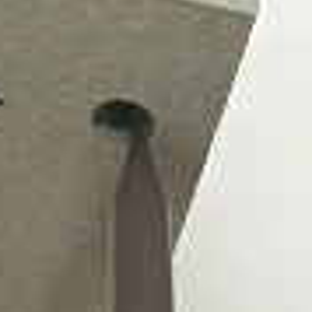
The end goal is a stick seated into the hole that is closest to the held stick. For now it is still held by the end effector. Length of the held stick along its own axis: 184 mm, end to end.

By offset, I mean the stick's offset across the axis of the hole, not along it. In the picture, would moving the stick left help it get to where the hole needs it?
Yes
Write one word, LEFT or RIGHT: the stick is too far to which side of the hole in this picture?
RIGHT
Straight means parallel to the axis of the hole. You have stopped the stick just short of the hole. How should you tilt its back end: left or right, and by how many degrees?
Left, 8.3°
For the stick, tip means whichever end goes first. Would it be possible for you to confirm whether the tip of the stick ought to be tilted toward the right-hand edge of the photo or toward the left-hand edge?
It ought to be tilted toward the right-hand edge.
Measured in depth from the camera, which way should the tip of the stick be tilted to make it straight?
Away from the camera
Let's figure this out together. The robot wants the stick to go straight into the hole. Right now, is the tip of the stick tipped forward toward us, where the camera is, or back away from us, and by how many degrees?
Forward toward us, 2.6 degrees.
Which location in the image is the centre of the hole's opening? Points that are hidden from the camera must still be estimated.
(122,122)
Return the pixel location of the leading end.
(138,127)
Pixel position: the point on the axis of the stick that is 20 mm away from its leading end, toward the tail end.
(141,235)
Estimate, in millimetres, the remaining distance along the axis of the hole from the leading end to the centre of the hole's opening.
0.2 mm
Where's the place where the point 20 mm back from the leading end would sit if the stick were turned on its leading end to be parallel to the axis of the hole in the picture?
(121,228)
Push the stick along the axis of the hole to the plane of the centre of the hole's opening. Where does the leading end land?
(138,126)
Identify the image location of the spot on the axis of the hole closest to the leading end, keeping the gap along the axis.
(122,123)
